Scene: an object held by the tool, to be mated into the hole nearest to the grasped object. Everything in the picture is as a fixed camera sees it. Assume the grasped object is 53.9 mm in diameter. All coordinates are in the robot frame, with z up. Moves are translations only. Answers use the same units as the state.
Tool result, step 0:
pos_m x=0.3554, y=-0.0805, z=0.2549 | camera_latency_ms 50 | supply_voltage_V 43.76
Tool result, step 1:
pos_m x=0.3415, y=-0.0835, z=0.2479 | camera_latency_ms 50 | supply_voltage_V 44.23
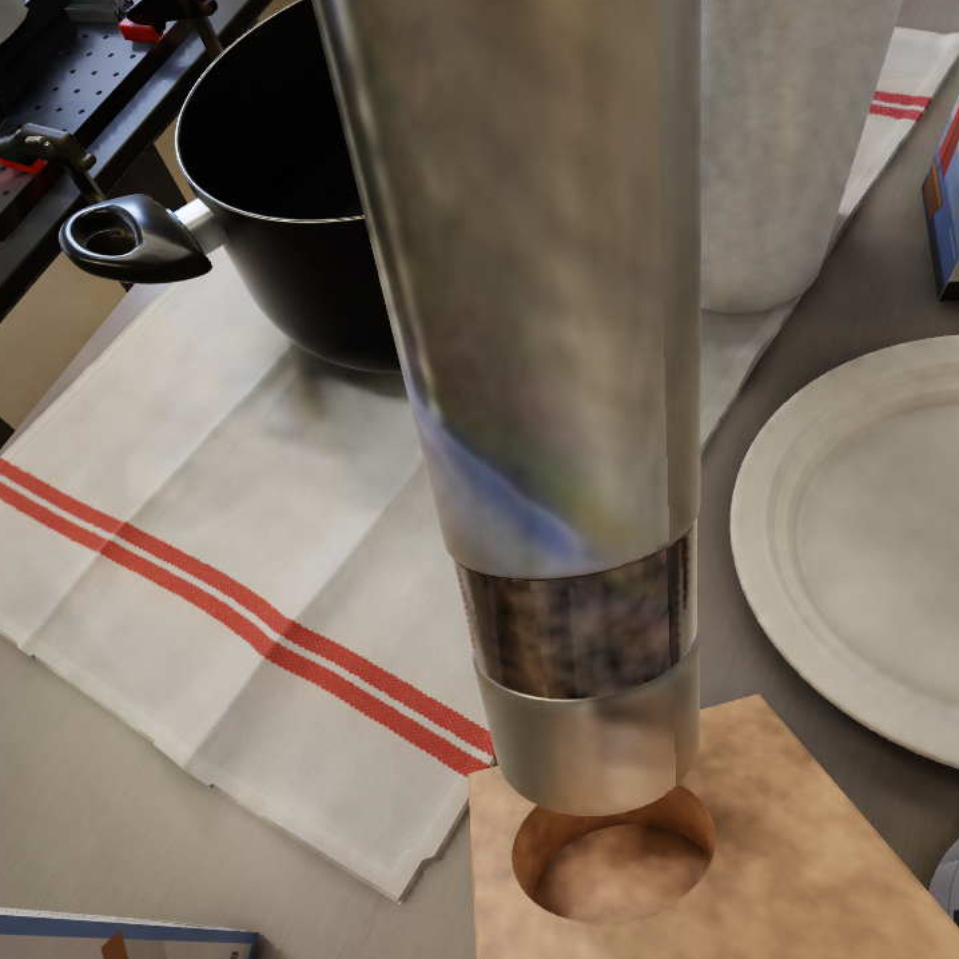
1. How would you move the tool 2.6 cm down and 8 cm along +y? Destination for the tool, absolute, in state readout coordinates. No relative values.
x=0.3415, y=-0.0035, z=0.2219

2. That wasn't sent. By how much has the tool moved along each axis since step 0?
x=-0.0139, y=-0.0030, z=-0.0070

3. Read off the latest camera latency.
50 ms
